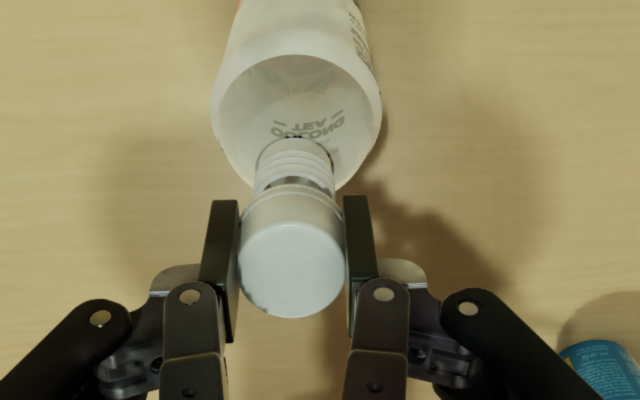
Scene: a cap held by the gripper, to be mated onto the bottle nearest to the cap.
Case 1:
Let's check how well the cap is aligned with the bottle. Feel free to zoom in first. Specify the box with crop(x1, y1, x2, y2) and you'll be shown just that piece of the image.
crop(190, 150, 380, 340)
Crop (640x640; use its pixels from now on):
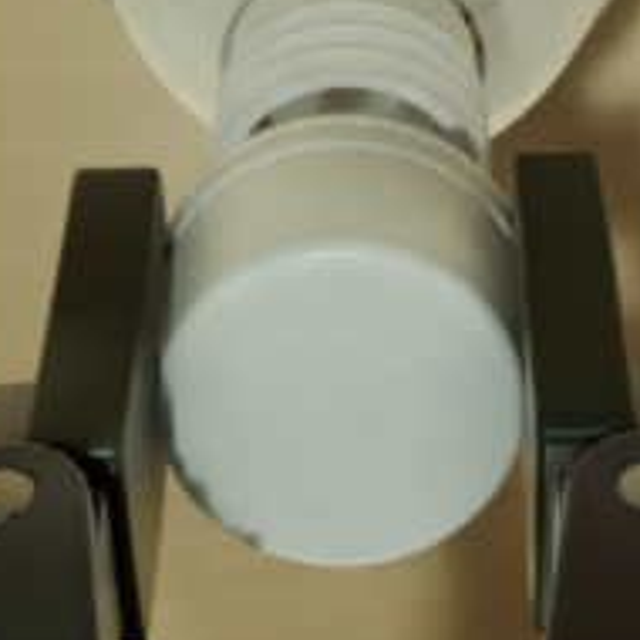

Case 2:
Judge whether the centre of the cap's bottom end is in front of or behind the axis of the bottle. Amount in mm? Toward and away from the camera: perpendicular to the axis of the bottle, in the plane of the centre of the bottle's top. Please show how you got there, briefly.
Leading end at [345, 284], bottle at [348, 185]
Gap along the axis ≈ 15.2 mm
Pushed straight on, it lands at [348, 186]
Its miss has a component of 1.1 px away from the viewer
Scale that way ≈ 8.77 px/mm
Offset = 1.1 / 8.77 = 0.1 mm
So: Behind, 0.1 mm

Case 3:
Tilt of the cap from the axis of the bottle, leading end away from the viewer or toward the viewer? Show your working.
Leading end at [345, 284]
20 mm back along its center line: [341, 393]
If it were straight, that would be at [341, 434]
The difference has a component of 37.8 px toward the viewer
At about 9.53 px/mm, that's 37.8 / 9.53 = 4.0 mm
Its tail end leans asin(4.0 / 20) = 12° that way, so its leading end points away from the viewer
So: Away
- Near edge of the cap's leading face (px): [350, 110]
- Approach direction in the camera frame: [-0.02, -0.56, 0.83]
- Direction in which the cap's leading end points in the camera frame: [-0.02, -0.39, 0.92]
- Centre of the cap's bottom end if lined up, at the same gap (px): [346, 283]
